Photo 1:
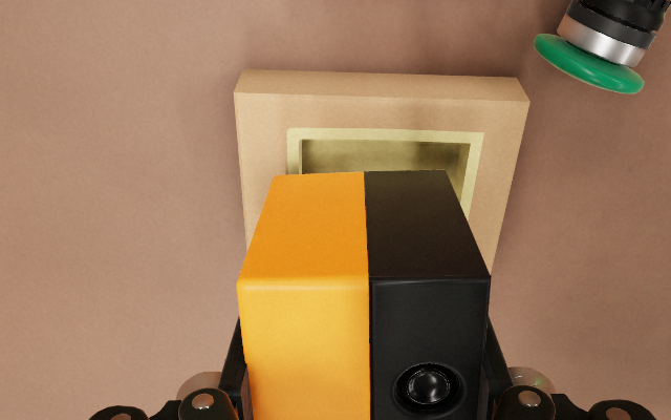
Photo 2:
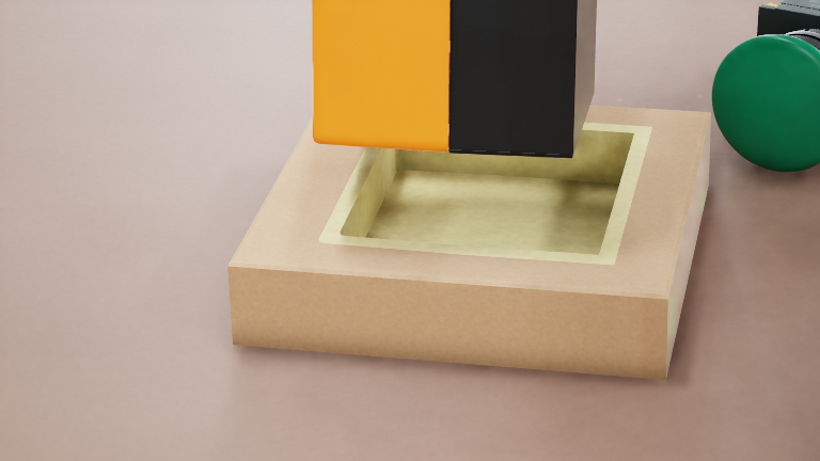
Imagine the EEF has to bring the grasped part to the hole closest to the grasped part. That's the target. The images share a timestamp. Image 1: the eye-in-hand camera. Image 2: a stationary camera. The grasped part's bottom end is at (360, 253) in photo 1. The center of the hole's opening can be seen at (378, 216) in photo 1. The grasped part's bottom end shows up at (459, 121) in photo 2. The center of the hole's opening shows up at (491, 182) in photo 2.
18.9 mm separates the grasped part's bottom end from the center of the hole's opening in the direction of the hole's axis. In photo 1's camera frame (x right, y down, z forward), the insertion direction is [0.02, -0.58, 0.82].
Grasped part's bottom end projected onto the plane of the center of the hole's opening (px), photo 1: (360, 224)
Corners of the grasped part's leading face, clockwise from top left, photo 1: (273, 172), (445, 168), (438, 326), (286, 327)

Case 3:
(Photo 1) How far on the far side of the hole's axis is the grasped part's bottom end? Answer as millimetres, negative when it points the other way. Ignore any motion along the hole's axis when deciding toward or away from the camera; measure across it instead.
4

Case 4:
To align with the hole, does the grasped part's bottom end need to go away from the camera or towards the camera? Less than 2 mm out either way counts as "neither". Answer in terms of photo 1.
Towards
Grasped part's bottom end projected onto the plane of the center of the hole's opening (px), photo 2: (460, 188)
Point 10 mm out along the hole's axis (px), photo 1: (379, 231)
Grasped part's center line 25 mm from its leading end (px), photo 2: (461, 24)

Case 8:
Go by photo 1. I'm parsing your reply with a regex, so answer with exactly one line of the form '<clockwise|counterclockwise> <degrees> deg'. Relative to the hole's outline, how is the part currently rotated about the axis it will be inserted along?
counterclockwise 3 deg

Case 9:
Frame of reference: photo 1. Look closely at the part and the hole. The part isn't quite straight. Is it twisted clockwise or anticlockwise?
anticlockwise
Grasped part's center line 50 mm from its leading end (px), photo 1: (362, 328)

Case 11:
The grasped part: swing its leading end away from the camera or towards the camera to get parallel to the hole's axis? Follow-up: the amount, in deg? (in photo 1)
Towards, 11°

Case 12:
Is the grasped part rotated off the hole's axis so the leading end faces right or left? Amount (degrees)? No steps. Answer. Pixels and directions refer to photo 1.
Left, 1°

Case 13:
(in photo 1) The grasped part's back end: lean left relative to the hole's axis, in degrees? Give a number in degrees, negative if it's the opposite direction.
-1
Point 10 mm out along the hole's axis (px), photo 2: (491, 147)
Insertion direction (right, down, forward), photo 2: [0.03, 0.89, 0.46]

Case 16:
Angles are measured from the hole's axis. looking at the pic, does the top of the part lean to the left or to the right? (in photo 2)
right

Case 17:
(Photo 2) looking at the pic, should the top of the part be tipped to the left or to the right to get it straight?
left
